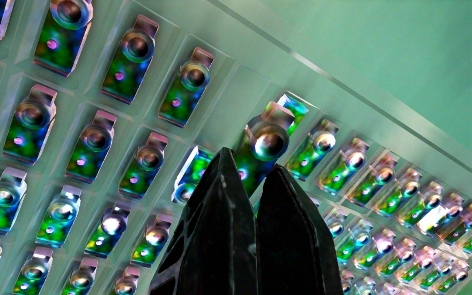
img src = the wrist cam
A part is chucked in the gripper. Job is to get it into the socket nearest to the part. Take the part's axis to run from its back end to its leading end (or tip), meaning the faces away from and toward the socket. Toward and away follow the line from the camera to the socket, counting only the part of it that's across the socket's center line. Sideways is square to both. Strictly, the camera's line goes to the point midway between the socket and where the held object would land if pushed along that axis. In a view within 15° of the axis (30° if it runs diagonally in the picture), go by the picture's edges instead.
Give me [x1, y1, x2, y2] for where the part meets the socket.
[130, 0, 400, 270]
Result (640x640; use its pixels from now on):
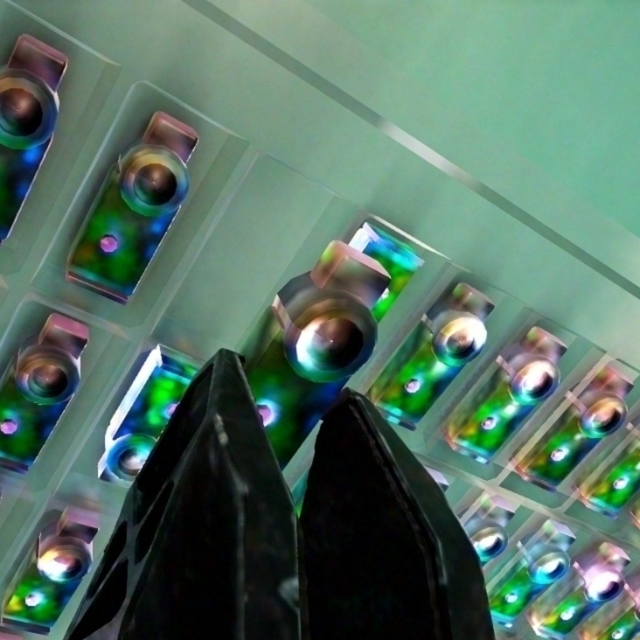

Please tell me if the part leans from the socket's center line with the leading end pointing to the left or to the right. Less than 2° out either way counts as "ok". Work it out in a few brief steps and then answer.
Leading end at [287, 350]
10 mm back along its center line: [307, 390]
If it were straight, that would be at [307, 390]
The difference has a component of 0.6 px to the right
At about 8.12 px/mm, that's 0.6 / 8.12 = 0.1 mm
Its back end leans asin(0.1 / 10) = 1° that way, so its leading end points to the left
Final answer: ok

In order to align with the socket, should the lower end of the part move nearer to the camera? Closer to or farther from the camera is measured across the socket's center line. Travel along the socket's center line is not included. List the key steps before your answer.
Leading end at [287, 350], socket at [252, 272]
Gap along the axis ≈ 40.2 mm
Pushed straight in, it lands at [235, 238]
Its miss has a component of 38.3 px nearer to the camera
Scale that way ≈ 4.95 px/mm
Offset = 38.3 / 4.95 = 7.7 mm
Final answer: no
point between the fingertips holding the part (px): [282, 370]
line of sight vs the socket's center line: 27°
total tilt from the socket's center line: 0°
